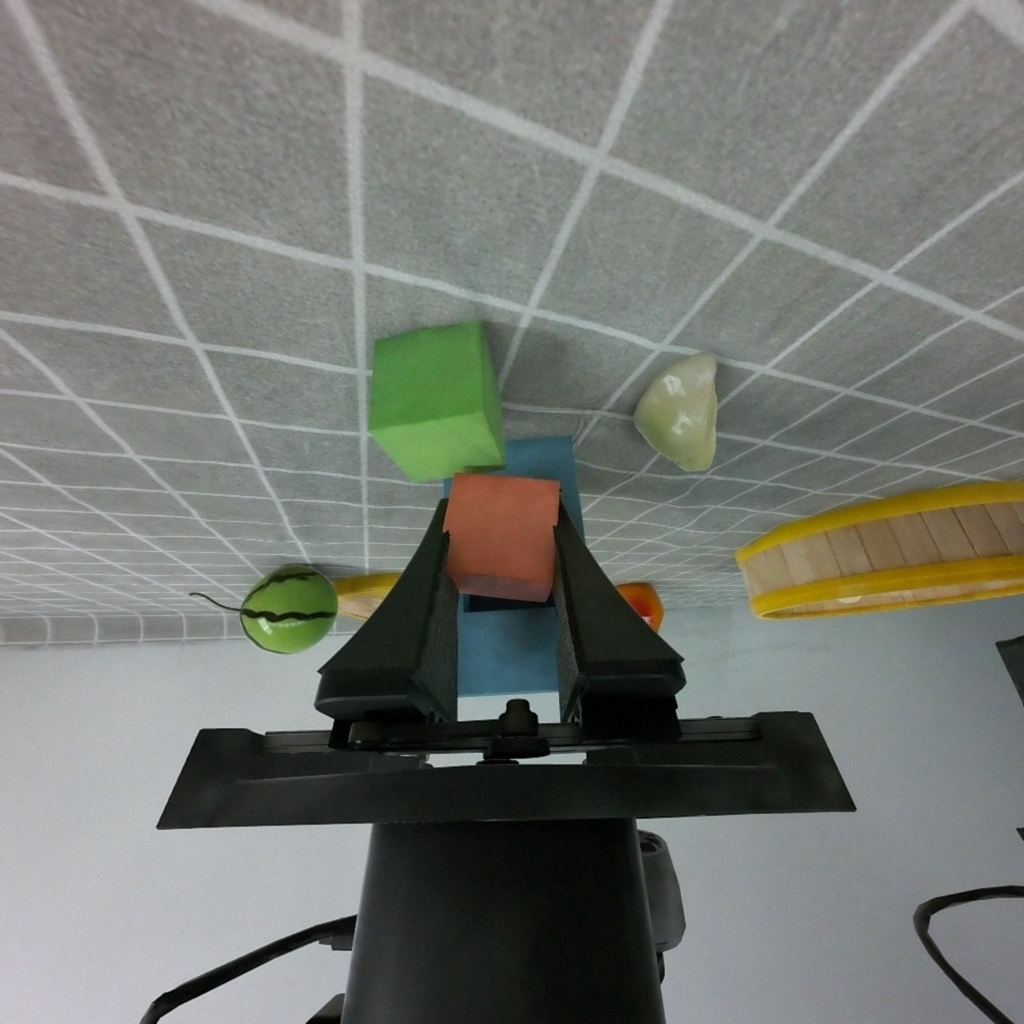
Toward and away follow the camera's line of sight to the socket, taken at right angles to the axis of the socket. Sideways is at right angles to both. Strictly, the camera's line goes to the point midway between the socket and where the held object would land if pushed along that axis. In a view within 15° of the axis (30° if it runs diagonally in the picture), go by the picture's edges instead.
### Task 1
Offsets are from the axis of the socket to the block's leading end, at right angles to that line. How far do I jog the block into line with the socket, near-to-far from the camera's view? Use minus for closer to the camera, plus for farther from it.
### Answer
-2.4 mm
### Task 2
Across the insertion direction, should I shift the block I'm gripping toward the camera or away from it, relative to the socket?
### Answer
I should shift it toward the camera.
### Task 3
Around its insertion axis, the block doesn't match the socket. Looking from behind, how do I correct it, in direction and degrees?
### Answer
Counter-clockwise by 9.4°
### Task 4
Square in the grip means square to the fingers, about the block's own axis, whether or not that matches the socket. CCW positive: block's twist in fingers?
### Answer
-8.0°
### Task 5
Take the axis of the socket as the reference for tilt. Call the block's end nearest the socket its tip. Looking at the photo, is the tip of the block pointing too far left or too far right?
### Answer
It's pointing too far left.
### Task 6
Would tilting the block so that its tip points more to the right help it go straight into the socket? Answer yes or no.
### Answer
yes
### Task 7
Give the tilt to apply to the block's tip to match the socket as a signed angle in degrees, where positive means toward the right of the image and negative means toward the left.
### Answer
+6.1°
